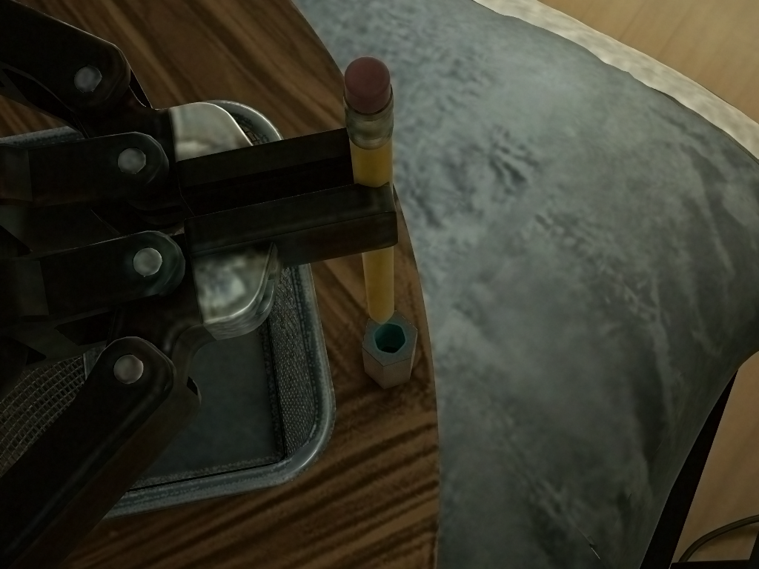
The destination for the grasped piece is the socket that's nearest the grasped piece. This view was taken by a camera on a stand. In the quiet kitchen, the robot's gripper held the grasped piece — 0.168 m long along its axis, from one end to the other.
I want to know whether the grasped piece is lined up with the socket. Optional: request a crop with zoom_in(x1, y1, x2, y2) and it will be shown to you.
zoom_in(340, 290, 440, 390)
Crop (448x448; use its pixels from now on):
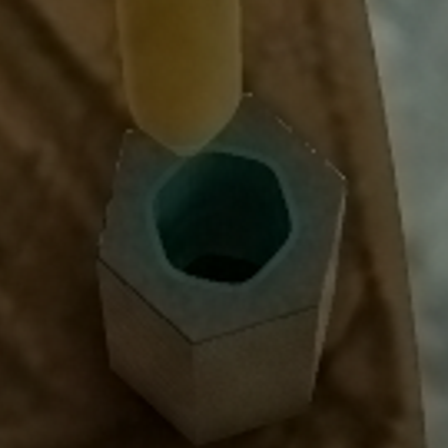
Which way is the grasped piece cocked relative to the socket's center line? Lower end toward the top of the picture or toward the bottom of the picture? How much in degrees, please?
0.3° down
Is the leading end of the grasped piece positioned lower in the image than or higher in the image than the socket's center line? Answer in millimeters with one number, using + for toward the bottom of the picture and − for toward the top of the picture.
-3
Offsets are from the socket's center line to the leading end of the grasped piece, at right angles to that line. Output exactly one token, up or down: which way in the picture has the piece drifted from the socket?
up
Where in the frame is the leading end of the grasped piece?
x=186, y=150
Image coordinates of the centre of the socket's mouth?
x=221, y=217
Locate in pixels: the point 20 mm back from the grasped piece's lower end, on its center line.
x=182, y=80
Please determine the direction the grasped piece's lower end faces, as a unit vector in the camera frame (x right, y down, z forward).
[0.02, 0.25, 0.97]
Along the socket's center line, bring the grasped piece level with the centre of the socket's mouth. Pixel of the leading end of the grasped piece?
x=186, y=172
